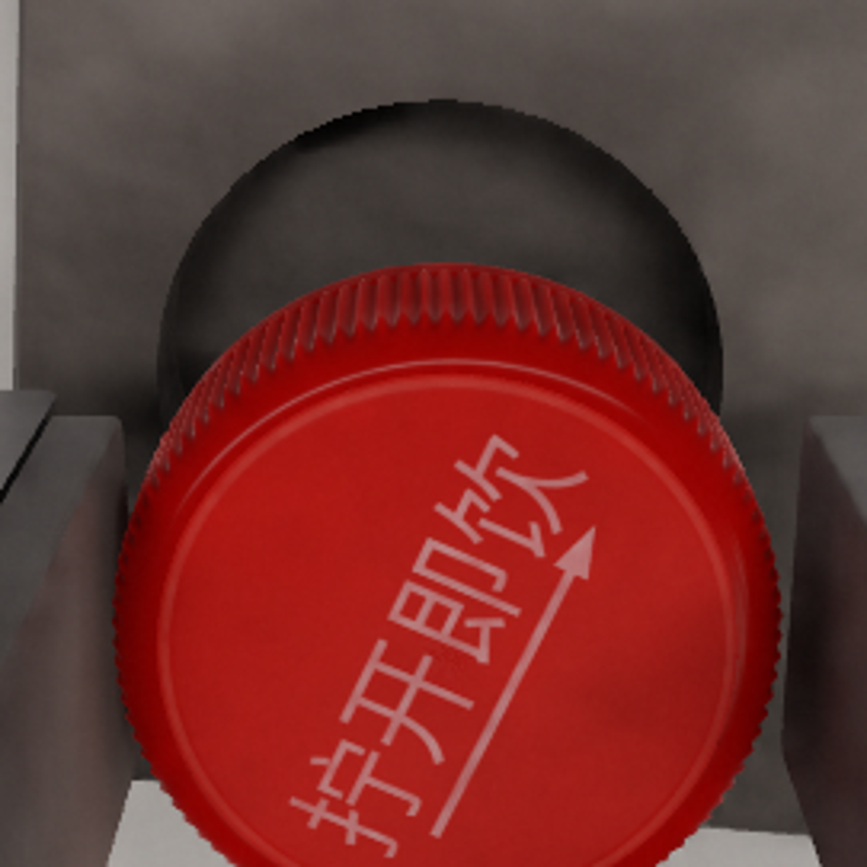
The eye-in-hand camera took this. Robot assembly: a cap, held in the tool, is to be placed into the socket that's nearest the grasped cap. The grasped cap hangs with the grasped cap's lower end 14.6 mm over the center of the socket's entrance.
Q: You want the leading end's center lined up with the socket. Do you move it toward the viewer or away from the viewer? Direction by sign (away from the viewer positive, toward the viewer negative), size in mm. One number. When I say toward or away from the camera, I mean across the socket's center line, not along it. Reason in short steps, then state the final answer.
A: Leading end at (444, 556), socket at (439, 383)
Gap along the axis ≈ 14.6 mm
Pushed straight in, it lands at (445, 452)
Its miss has a component of 69.3 px away from the viewer
Scale that way ≈ 16.74 px/mm
Offset = 69.3 / 16.74 = 4.1 mm
Final answer: -4.1
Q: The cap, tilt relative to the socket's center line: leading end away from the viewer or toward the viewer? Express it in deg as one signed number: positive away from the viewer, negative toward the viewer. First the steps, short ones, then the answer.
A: Leading end at (444, 556)
10 mm back along its center line: (446, 633)
If it were straight, that would be at (443, 647)
The difference has a component of 14.3 px toward the viewer
At about 20.32 px/mm, that's 14.3 / 20.32 = 0.7 mm
Its tail end leans asin(0.7 / 10) = 4° that way, so its leading end points away from the viewer
Final answer: 4
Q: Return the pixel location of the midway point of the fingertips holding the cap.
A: (461, 585)
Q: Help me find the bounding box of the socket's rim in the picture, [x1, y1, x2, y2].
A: [156, 100, 721, 638]
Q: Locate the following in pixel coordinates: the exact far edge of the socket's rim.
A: (435, 638)
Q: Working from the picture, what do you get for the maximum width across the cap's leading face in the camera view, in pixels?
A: 602 px
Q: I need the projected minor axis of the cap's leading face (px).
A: 566 px
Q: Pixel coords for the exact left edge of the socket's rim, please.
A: (156, 378)
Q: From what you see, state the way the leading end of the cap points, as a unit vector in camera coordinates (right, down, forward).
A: [-0.01, -0.28, 0.96]
